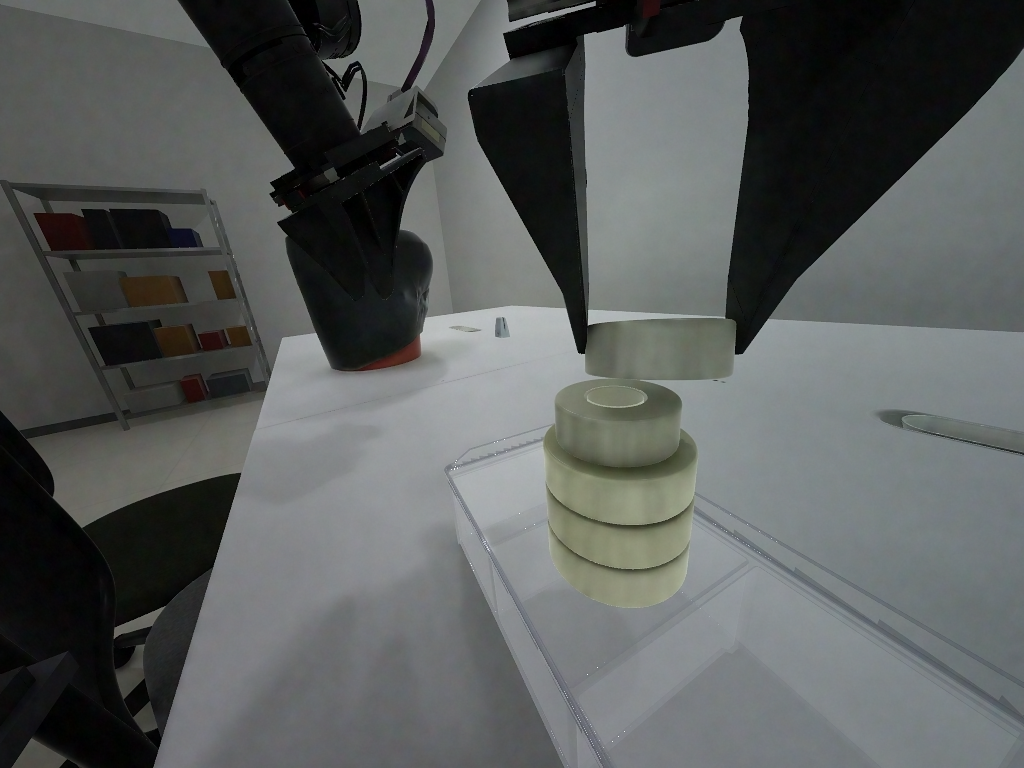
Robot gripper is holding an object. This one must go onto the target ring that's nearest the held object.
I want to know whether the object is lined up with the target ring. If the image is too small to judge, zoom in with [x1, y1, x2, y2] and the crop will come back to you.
[450, 220, 860, 630]
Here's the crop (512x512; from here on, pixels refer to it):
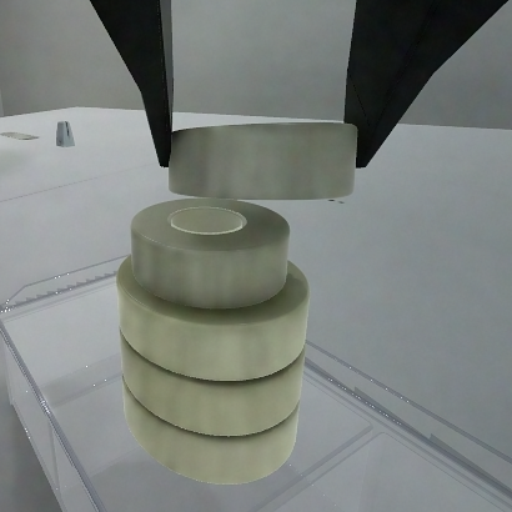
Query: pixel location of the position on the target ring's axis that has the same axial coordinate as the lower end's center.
(206, 187)
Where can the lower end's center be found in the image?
(253, 192)
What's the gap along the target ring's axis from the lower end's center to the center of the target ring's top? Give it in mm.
10 mm
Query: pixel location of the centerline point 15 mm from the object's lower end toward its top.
(255, 139)
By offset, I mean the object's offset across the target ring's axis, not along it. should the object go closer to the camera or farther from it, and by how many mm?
farther from the camera, 5 mm
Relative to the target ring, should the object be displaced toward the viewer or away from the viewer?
Away from the viewer
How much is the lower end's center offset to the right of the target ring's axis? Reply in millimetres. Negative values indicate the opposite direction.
+13
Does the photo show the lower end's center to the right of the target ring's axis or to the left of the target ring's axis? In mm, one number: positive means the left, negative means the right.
-13
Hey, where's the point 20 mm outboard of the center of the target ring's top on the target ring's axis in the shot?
(206, 156)
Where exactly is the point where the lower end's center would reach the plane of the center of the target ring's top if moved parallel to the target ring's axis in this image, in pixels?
(251, 227)
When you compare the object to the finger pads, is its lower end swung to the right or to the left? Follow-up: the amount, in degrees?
0°
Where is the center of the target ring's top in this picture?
(205, 219)
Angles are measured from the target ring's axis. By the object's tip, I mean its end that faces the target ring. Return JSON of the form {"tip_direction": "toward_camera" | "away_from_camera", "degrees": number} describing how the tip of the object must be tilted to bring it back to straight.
{"tip_direction": "away_from_camera", "degrees": 12}
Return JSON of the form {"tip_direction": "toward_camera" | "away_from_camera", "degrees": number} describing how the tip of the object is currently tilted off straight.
{"tip_direction": "toward_camera", "degrees": 12}
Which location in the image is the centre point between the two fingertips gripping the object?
(250, 137)
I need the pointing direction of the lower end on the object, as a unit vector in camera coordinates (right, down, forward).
[0.01, 0.99, 0.11]
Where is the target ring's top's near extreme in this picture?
(200, 251)
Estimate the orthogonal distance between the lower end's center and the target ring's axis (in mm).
14 mm
